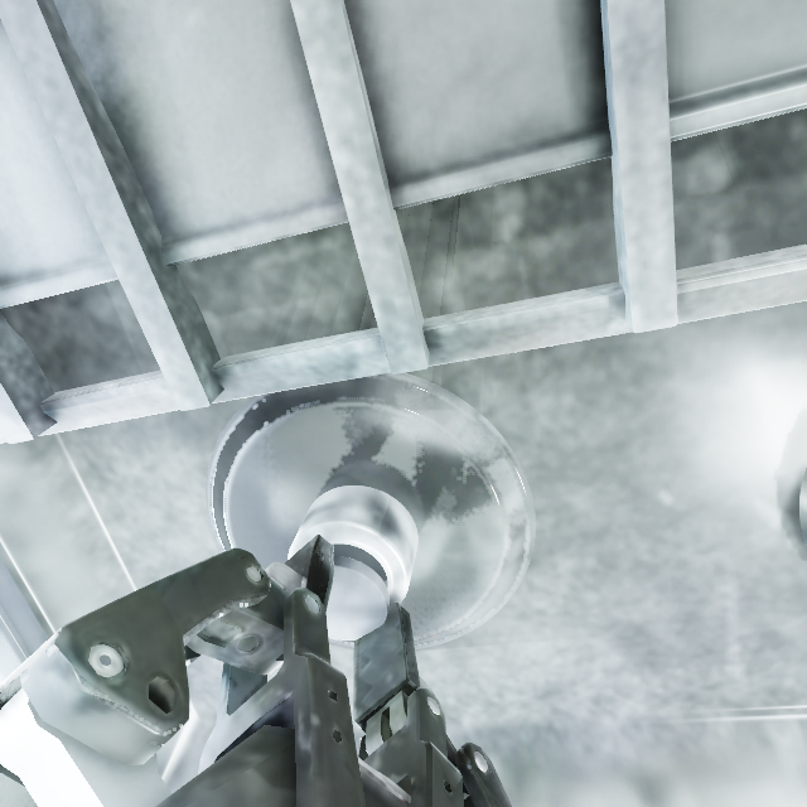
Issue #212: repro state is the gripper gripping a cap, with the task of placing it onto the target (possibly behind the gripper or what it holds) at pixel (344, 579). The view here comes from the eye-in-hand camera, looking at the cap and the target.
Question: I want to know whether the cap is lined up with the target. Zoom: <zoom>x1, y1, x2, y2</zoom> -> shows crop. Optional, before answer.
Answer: <zoom>270, 510, 440, 680</zoom>
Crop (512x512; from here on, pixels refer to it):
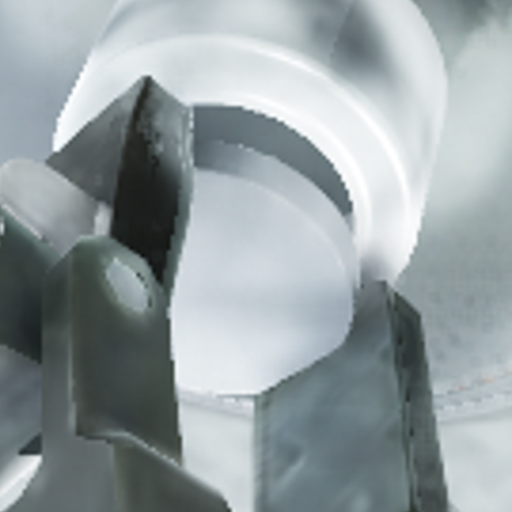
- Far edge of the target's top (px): (188,309)
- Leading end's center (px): (215,250)
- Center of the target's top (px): (224,210)
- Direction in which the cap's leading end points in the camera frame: [0.14, -0.43, 0.89]
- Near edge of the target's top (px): (263,105)
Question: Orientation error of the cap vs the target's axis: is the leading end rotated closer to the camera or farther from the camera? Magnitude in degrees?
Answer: Closer, 3°
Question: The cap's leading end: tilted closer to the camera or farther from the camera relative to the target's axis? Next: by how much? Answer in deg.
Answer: Closer, 3°
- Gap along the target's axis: 2 mm
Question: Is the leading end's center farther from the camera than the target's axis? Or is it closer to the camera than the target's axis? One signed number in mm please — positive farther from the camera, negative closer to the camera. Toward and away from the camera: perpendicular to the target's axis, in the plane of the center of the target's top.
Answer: 4
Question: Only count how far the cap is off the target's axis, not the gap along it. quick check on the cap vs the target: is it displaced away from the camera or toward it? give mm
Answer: away from the camera, 4 mm
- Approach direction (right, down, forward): [0.15, -0.37, 0.92]
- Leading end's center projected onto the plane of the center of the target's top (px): (220,237)
